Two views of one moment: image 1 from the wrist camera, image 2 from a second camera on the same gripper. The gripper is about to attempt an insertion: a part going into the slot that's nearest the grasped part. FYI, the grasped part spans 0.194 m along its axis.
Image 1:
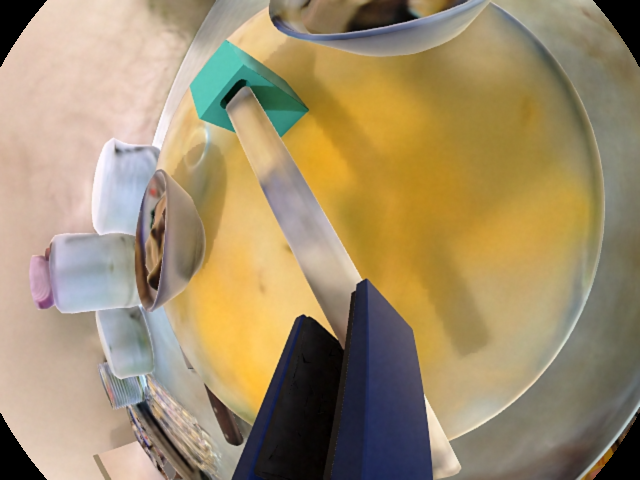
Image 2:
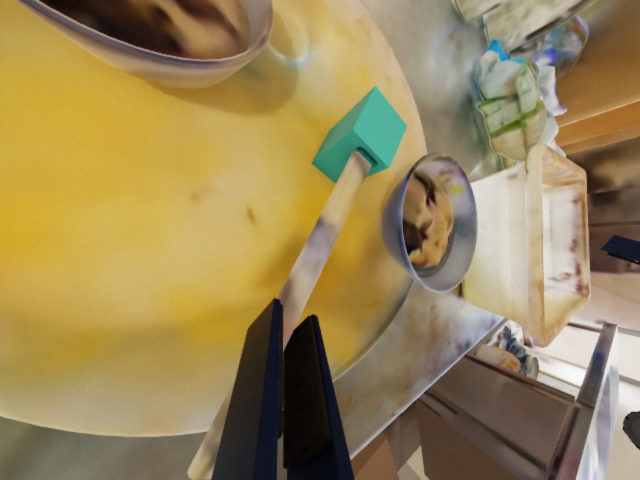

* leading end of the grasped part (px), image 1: x=238, y=99
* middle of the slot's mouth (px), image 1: x=235, y=94
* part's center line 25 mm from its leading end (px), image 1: x=252, y=126
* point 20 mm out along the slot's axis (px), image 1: x=245, y=114
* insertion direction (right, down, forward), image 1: [-0.46, -0.84, 0.28]
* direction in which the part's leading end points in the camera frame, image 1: [-0.46, -0.84, 0.28]
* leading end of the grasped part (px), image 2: x=361, y=159
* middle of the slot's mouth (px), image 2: x=365, y=157
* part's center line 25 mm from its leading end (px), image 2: x=348, y=187
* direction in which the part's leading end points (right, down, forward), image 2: [0.43, -0.87, 0.24]
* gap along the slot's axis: 1.9 mm
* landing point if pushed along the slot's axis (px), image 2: x=362, y=157
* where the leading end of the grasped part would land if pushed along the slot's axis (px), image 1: x=237, y=97
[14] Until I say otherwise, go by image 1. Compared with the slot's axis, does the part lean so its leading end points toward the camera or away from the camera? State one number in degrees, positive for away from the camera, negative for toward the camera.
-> 0
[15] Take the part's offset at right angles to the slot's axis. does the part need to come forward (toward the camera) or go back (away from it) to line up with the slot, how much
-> forward, 2.6 mm
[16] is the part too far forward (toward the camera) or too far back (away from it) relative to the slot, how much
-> too far back, 2.6 mm
